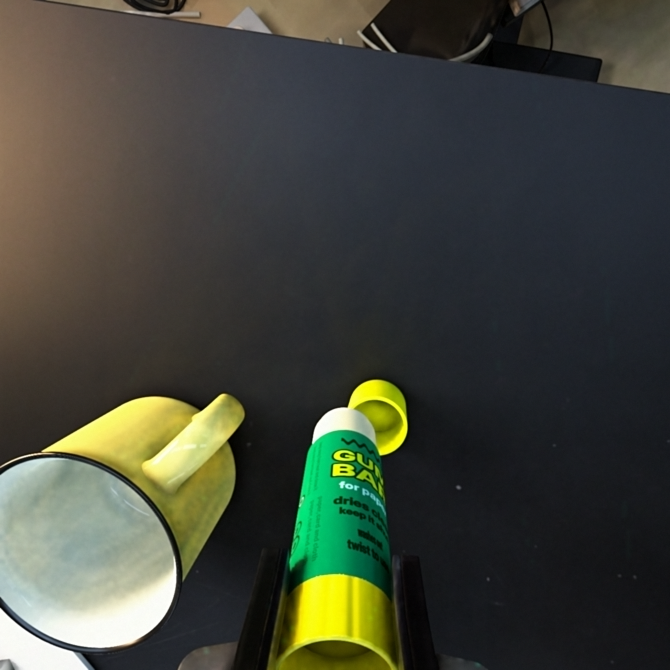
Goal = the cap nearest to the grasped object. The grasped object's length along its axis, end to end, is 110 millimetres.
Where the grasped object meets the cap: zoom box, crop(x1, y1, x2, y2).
crop(210, 320, 510, 620)
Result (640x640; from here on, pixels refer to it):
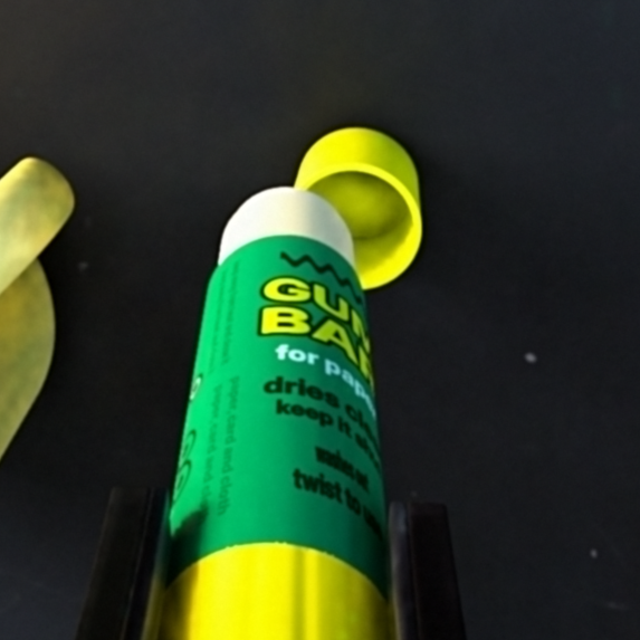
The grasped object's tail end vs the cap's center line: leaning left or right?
Right
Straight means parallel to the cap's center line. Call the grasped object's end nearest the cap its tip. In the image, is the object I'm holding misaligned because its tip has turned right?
No
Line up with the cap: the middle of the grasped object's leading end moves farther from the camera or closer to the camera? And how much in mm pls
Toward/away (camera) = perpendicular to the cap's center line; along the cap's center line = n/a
Farther, 2 mm
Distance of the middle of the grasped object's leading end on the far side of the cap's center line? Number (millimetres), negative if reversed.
-2
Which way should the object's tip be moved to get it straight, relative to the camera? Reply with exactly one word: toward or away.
away
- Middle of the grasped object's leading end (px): (287, 238)
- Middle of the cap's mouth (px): (353, 227)
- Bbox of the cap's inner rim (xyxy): [292, 169, 414, 283]
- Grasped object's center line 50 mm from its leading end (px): (282, 397)
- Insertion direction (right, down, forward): [0.13, -0.21, 0.97]
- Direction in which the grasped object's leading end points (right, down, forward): [0.04, -0.32, 0.95]
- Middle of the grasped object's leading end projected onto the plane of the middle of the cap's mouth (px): (296, 205)
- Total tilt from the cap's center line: 8°
